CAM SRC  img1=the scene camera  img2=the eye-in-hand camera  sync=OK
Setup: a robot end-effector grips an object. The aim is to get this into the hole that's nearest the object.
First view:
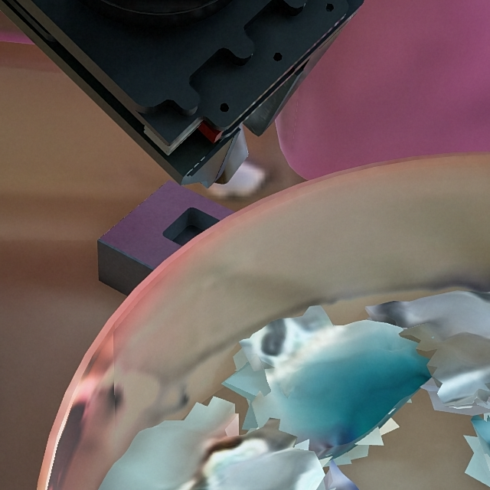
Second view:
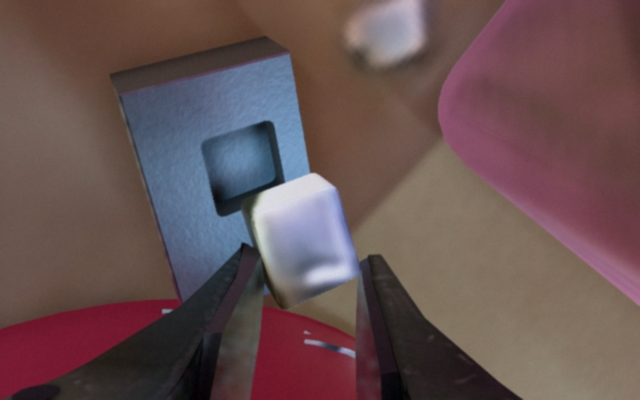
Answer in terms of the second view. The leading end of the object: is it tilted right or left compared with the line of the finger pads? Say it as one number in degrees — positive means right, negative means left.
-16.0
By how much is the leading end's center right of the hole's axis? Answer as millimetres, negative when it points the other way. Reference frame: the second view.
+2
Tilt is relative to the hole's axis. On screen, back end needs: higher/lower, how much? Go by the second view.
Lower, 12.5°
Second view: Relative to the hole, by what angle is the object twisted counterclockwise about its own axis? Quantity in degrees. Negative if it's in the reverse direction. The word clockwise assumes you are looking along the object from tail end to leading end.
+3.5
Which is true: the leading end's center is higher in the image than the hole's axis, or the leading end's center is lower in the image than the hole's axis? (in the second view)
lower
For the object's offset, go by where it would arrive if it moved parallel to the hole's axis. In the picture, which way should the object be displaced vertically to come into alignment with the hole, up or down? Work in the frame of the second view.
Up
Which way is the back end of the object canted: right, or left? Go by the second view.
It's canted left.
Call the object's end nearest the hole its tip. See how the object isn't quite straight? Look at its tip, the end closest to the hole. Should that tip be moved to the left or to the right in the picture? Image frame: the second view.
Left
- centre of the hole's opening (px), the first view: (200, 232)
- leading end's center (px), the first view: (212, 163)
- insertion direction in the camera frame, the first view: [-0.06, 0.73, 0.68]
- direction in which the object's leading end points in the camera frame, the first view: [0.16, 0.77, 0.62]
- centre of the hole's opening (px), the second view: (245, 169)
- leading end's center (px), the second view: (292, 230)
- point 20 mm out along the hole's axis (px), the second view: (267, 198)
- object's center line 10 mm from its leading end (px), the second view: (303, 242)
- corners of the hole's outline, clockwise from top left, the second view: (198, 139), (273, 118), (287, 196), (217, 218)
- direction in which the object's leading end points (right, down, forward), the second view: [-0.26, -0.20, 0.94]
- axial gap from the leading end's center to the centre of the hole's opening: 33 mm
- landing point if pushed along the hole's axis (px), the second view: (251, 177)
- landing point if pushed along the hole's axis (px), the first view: (208, 234)
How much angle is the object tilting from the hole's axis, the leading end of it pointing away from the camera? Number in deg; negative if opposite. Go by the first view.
-4.2
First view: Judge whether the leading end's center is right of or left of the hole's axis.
right
